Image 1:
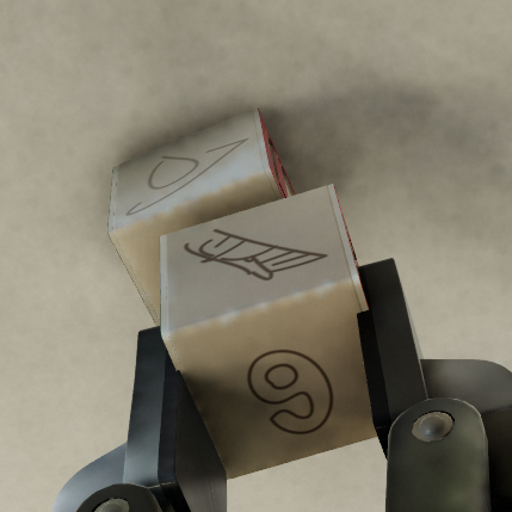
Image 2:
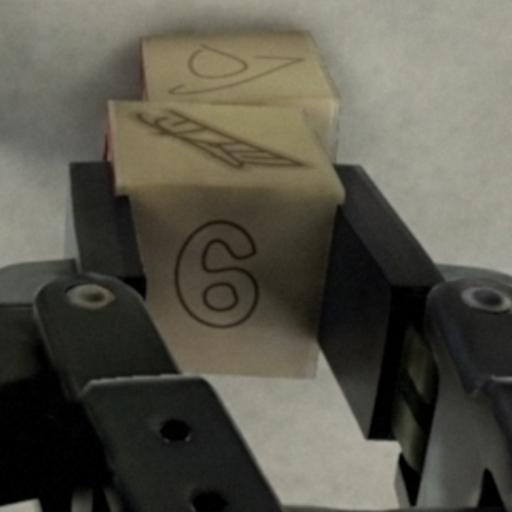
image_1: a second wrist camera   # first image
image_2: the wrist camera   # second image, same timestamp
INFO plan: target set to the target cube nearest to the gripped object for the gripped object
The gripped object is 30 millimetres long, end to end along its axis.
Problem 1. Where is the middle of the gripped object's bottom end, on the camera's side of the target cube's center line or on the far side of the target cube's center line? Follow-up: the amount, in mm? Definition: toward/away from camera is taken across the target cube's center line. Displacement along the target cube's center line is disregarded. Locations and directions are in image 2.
3.9 mm to the camera's side
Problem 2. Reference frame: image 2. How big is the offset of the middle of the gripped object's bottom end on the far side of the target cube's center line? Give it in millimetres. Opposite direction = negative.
-3.9
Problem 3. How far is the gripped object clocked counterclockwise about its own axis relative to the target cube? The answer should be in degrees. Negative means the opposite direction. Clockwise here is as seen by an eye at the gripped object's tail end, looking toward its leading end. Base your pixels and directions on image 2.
-5
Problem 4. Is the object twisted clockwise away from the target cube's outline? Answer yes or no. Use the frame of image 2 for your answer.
Yes
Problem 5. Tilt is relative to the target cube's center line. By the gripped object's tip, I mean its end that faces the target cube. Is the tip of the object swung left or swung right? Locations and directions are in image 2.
It's swung left.
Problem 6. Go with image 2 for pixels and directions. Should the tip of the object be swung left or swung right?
It should be swung right.
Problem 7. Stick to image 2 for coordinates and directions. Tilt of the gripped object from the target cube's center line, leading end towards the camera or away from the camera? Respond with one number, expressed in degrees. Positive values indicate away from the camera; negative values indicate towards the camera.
3
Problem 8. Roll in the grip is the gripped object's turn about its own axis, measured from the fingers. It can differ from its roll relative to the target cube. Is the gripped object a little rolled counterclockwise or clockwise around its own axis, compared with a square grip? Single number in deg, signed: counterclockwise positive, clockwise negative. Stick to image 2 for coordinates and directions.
-1
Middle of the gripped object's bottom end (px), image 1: [272, 281]
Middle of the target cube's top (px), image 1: [222, 272]
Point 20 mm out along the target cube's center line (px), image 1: [227, 329]
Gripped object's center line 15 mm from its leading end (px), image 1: [279, 330]
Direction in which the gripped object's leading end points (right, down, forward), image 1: [-0.10, -0.54, 0.83]
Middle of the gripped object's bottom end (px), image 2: [194, 189]
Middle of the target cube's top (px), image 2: [240, 184]
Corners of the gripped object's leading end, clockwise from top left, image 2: [106, 98], [302, 106], [277, 275], [95, 267]
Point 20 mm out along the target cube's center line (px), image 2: [256, 250]
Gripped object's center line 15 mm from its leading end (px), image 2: [205, 234]
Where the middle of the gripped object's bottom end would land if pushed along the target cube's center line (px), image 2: [191, 172]
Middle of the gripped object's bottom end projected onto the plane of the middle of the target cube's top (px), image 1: [269, 266]
